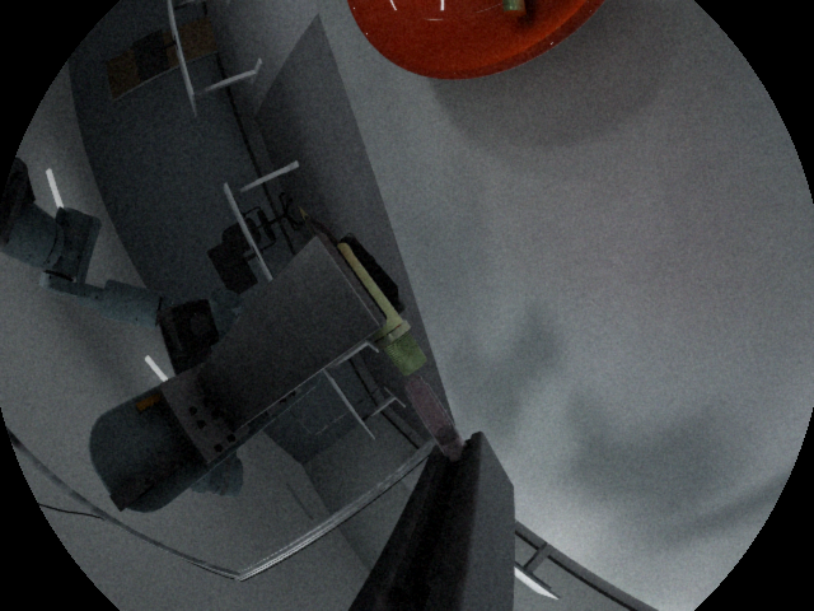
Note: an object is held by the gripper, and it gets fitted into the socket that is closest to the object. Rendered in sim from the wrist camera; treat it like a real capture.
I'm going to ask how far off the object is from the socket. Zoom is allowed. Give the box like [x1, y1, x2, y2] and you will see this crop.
[360, 340, 490, 470]
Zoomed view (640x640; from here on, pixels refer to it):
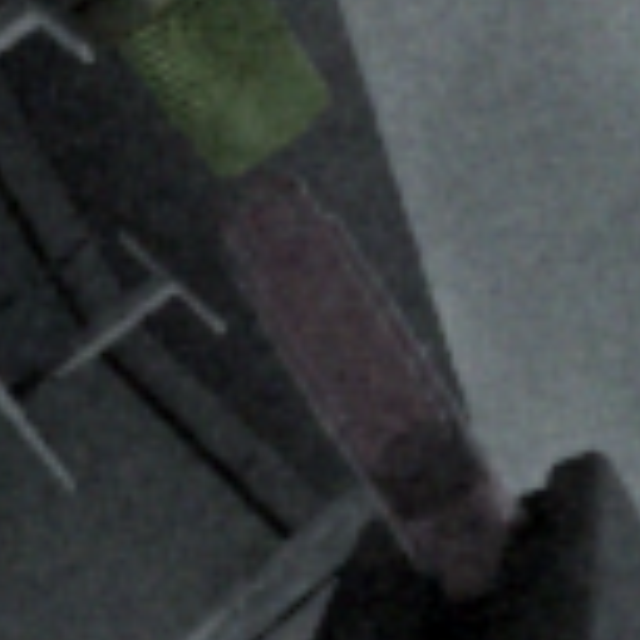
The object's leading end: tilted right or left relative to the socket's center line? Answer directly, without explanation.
right
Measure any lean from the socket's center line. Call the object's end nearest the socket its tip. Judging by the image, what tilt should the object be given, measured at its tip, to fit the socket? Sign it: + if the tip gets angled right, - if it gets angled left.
-5°
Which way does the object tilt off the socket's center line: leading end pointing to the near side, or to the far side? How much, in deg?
near side, 3°
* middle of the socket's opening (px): [274, 135]
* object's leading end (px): [256, 200]
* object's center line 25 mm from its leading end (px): [451, 509]
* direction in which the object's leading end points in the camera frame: [-0.50, -0.86, -0.05]
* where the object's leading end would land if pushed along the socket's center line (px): [231, 165]
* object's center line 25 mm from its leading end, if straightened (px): [484, 498]
